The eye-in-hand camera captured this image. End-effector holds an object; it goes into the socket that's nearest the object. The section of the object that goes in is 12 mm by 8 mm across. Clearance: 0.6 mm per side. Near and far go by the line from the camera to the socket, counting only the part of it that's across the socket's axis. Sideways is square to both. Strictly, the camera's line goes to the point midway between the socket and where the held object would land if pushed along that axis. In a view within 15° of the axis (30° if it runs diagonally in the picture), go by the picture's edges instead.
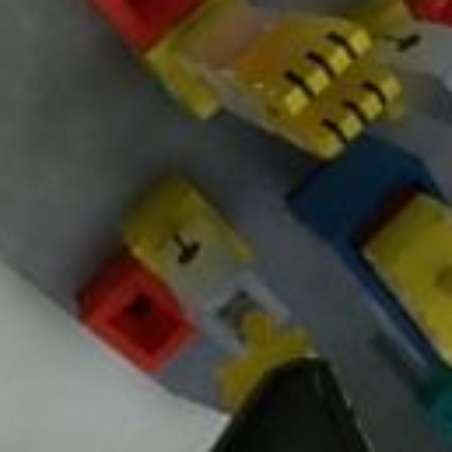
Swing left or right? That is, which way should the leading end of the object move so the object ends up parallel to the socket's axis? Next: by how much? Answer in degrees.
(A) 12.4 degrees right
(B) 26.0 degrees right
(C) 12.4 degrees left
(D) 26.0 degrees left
C

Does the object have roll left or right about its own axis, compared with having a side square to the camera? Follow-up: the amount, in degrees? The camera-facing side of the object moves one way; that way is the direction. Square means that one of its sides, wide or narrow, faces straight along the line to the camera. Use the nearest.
Left, 10.8 degrees

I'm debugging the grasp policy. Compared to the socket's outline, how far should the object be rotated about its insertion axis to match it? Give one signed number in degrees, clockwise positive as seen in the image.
-10.6°

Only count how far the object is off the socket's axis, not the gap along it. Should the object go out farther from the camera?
Yes

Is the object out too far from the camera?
No
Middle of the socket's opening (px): (244, 317)
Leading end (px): (261, 327)
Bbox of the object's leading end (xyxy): [241, 306, 280, 347]
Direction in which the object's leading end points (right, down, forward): [-0.17, -0.51, 0.84]
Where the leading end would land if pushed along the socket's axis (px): (240, 301)
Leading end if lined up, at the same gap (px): (264, 343)
